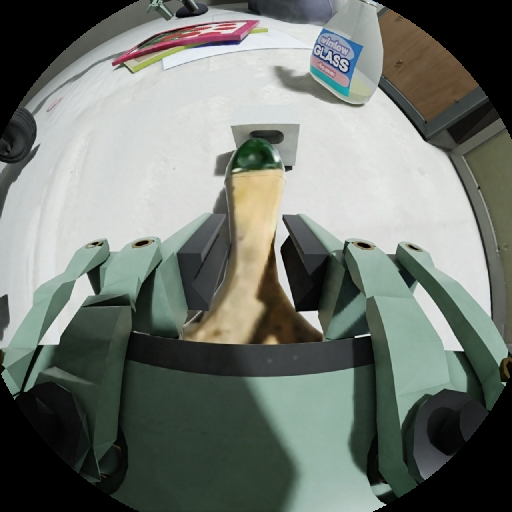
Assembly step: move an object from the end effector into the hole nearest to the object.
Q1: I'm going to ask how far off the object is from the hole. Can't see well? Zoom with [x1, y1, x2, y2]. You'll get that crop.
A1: [190, 100, 330, 240]
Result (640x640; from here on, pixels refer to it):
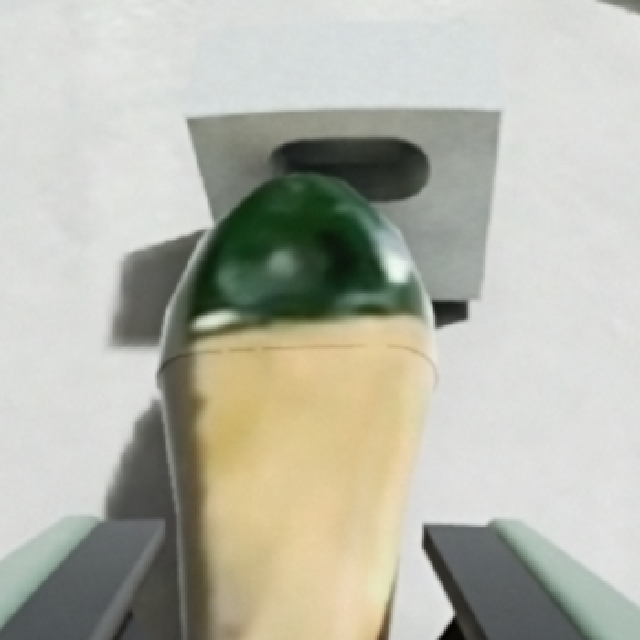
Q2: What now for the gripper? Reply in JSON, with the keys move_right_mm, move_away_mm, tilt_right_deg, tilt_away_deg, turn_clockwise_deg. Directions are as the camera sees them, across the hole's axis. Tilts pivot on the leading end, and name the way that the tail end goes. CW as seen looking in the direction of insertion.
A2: {"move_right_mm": 6.9, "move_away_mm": -1.5, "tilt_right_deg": -1, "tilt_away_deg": 4, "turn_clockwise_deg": 0}
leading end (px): (303, 180)
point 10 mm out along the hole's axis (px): (347, 214)
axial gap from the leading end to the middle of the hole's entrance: 1.2 mm
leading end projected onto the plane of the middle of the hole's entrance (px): (304, 175)
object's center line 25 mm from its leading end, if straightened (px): (297, 298)
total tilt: 4°
